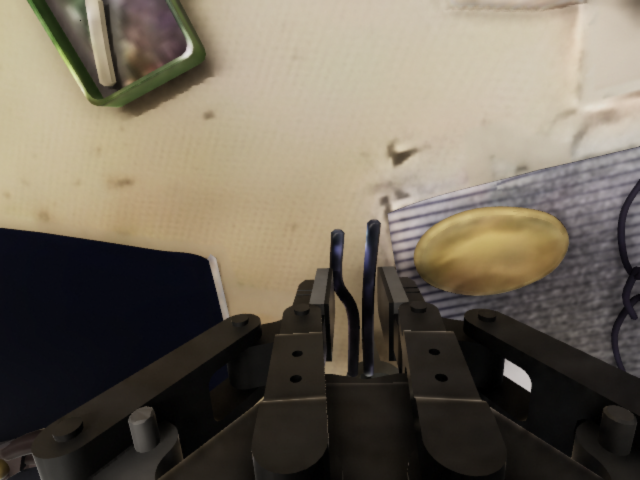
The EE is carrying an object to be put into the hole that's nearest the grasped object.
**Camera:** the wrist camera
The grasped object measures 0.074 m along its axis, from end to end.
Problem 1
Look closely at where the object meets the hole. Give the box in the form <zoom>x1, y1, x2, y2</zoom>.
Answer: <zoom>280, 280, 420, 420</zoom>
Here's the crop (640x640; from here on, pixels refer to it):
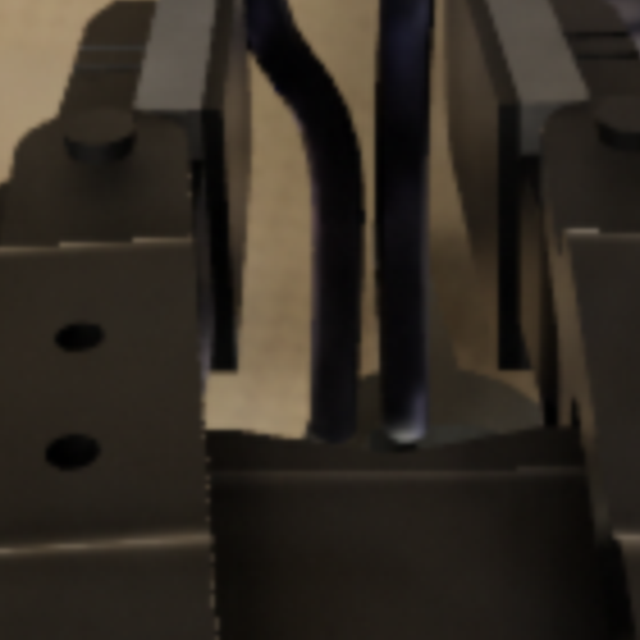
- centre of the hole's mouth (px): (433, 445)
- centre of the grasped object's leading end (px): (369, 439)
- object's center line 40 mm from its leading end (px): (376, 77)
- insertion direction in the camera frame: [0.04, 0.95, 0.30]
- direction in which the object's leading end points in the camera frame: [0.01, 0.96, 0.29]
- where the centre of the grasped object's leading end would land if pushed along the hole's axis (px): (369, 452)

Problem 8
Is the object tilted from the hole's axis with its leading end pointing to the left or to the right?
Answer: left

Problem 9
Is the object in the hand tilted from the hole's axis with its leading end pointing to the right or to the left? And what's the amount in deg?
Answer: left, 2°

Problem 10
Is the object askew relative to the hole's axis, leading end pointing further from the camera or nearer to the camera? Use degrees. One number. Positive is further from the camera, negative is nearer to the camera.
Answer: -1

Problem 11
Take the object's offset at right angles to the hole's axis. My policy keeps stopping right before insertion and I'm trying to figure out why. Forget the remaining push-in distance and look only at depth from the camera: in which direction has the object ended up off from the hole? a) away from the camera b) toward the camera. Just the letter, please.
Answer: b

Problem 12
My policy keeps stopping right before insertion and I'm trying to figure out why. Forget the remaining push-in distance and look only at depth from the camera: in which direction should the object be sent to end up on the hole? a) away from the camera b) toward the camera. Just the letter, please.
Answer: a
